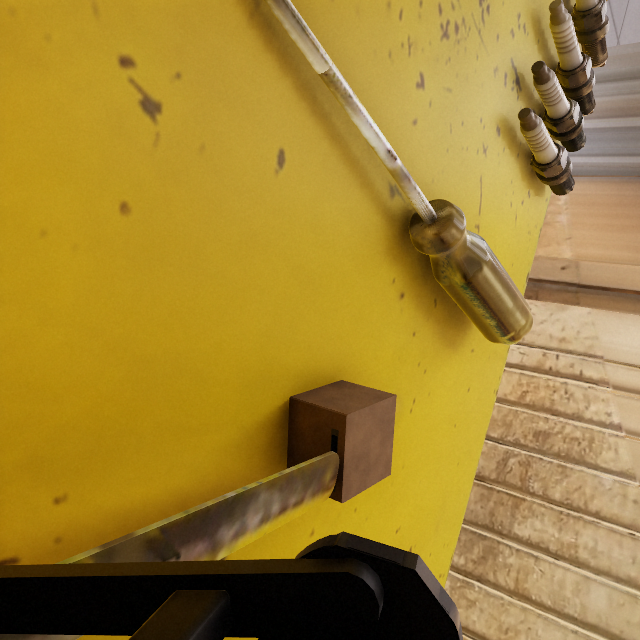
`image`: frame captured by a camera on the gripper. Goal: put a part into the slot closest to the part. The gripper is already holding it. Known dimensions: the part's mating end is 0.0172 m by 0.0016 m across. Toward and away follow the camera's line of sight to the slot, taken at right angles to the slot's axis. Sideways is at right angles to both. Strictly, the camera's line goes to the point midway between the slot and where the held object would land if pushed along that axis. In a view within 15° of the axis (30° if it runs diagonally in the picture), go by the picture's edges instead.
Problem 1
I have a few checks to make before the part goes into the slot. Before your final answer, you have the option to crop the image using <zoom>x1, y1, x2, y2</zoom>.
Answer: <zoom>190, 390, 380, 580</zoom>
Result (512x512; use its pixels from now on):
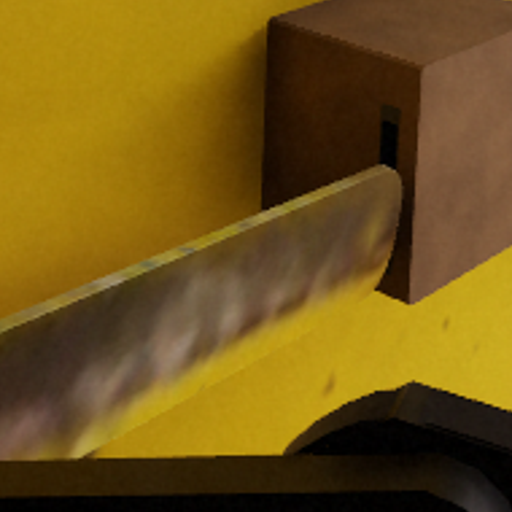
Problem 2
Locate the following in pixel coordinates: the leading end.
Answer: (392, 222)
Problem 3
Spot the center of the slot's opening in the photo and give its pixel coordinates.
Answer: (386, 189)
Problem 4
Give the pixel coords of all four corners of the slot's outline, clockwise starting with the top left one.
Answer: (382, 119), (397, 124), (390, 259), (375, 253)
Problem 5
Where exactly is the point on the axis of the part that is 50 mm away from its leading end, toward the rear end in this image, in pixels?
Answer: (147, 337)
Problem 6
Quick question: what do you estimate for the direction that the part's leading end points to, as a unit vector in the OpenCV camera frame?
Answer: [0.50, 0.00, 0.86]
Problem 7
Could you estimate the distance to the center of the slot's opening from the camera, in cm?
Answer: 20.3 cm
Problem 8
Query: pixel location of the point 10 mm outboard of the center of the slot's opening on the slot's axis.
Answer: (336, 214)
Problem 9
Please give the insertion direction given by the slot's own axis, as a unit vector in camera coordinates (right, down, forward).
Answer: [0.63, -0.12, 0.77]
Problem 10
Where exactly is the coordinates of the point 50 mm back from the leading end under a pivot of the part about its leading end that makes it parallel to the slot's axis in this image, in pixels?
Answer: (89, 380)
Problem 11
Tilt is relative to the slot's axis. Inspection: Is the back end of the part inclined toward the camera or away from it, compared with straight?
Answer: The back end is inclined 12° toward the camera.
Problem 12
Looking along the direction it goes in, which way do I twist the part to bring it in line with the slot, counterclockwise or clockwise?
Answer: Twist it 4° counterclockwise.
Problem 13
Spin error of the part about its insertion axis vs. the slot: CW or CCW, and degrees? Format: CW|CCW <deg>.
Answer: CW 4
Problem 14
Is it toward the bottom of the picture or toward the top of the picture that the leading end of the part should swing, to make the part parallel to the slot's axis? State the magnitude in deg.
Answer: Up, 1 degree
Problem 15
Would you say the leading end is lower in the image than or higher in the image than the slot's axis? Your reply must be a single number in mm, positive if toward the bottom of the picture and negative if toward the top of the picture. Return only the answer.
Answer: 3.9
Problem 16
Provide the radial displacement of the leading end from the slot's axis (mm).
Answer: 4.0 mm
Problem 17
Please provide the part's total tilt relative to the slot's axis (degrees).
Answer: 12 degrees
